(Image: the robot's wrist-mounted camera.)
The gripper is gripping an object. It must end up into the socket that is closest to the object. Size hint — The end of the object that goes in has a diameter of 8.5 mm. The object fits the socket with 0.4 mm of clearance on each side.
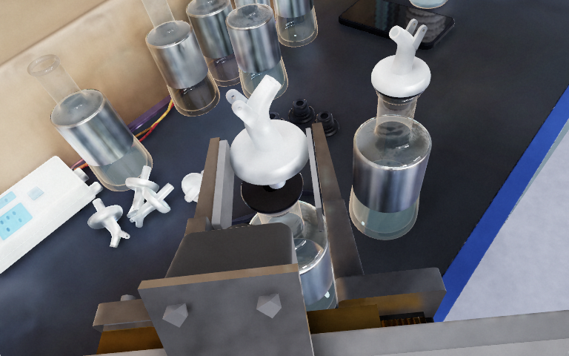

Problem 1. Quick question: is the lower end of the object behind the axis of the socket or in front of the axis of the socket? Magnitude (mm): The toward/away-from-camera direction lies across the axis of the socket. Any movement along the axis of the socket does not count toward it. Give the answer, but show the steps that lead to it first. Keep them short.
Bottom at (277, 182), socket at (271, 184)
Gap along the axis ≈ 13.1 mm
Pushed straight in, it lands at (281, 197)
Its miss has a component of 15.4 px toward the viewer
Scale that way ≈ 1.57 px/mm
Offset = 15.4 / 1.57 = 9.8 mm
So: In front, 9.8 mm

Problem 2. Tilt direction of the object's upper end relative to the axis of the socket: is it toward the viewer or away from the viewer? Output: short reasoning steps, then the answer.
If it were straight, the object would be seen about 38° from end-on
It's seen about 42° from end-on
Its upper end leans 42 - 38 = 4° away from the viewer, so its bottom points toward the viewer
So: Away

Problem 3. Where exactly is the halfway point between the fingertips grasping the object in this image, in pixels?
(268, 144)

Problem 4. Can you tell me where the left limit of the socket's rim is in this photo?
(262, 187)

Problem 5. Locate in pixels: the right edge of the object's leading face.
(285, 180)

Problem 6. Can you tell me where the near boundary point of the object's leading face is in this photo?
(279, 189)

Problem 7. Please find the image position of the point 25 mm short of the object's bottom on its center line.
(267, 144)

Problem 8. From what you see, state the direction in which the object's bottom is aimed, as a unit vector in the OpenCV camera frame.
[0.15, 0.65, 0.74]

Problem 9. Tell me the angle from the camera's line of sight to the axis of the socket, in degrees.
38 deg

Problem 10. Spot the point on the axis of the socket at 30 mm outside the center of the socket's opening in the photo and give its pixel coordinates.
(259, 146)

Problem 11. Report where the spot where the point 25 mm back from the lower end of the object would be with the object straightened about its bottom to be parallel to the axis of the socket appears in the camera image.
(267, 147)
